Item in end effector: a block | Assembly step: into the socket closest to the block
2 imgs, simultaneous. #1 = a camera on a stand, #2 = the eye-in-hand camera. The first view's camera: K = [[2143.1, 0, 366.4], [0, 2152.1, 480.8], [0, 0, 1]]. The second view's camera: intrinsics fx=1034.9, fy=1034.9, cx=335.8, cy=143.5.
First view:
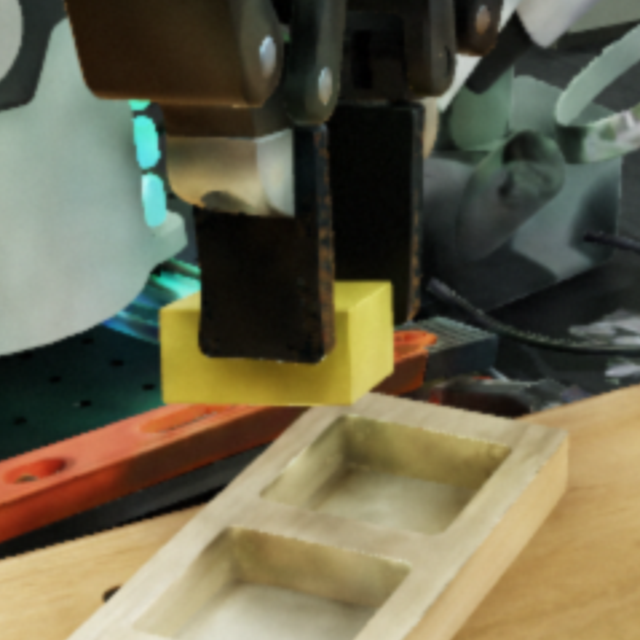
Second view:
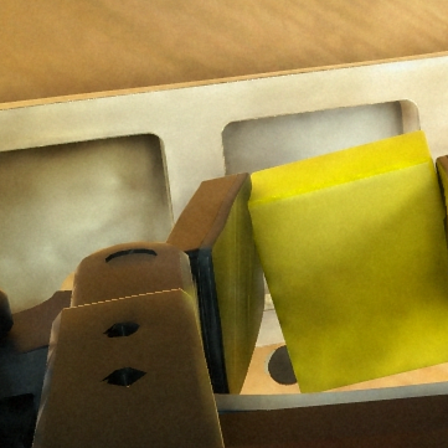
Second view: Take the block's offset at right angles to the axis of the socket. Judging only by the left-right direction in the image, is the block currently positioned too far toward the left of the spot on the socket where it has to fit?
Yes
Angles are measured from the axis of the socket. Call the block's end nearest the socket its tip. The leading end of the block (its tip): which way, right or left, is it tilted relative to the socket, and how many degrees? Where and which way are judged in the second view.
Right, 11.0°
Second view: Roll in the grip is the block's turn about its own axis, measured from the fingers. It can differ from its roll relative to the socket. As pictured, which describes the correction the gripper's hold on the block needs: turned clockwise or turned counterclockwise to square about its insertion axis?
It needs to be turned clockwise.
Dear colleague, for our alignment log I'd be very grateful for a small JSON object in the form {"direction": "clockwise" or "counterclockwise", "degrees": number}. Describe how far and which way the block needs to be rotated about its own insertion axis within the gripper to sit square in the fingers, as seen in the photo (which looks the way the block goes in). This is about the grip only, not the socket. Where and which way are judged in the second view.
{"direction": "clockwise", "degrees": 9.9}
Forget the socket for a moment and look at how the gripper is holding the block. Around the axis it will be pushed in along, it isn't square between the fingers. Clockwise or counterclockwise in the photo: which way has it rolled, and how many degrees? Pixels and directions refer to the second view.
counterclockwise, 9.9 degrees
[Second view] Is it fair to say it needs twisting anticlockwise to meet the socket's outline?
No
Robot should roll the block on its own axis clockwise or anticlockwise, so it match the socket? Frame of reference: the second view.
clockwise
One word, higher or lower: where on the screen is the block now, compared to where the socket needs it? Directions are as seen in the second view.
higher
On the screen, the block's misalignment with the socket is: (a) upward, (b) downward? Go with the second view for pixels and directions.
(a) upward
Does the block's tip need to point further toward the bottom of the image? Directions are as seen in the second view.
Yes
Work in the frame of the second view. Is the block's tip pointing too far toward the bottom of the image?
No
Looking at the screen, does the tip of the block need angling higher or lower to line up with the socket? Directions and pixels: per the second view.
Lower
